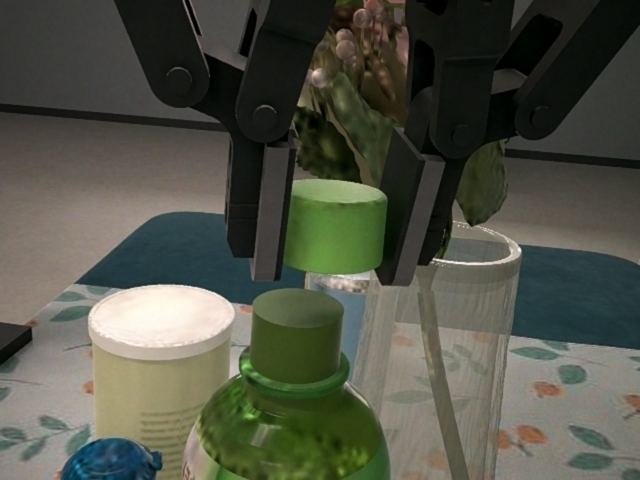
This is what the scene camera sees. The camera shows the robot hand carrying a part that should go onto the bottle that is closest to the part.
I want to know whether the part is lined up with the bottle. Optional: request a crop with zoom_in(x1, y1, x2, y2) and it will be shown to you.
zoom_in(200, 170, 420, 390)
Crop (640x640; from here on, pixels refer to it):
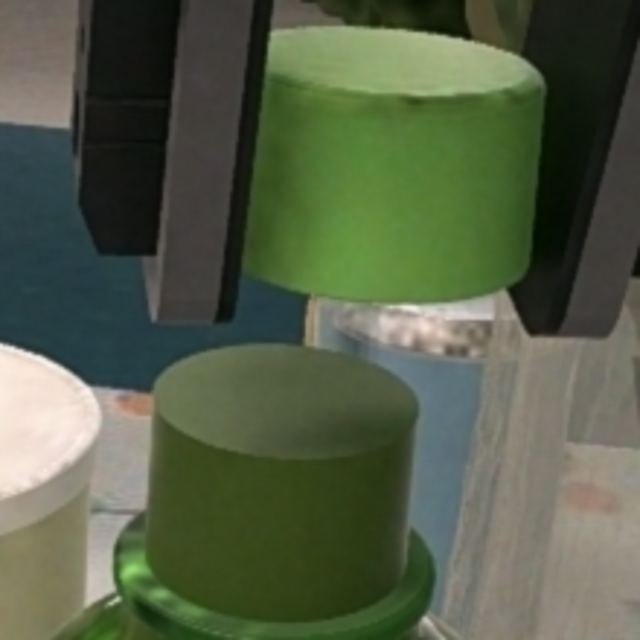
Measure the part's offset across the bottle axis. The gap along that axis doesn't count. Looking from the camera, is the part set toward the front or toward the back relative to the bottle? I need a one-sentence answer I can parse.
It is set toward the front.
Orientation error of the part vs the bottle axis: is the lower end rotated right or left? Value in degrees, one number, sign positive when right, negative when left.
0
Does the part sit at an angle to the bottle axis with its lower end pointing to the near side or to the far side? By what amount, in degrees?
near side, 1°
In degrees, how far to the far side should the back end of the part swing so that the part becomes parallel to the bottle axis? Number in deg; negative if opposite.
-1
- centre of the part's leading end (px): [370, 249]
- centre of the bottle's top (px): [286, 397]
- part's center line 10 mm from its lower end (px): [379, 144]
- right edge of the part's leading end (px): [528, 261]
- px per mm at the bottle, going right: 10.3
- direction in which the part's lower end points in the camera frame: [-0.07, 0.95, 0.30]
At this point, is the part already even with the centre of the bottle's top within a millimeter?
no
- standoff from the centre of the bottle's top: 1.7 cm
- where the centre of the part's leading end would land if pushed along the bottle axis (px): [356, 419]
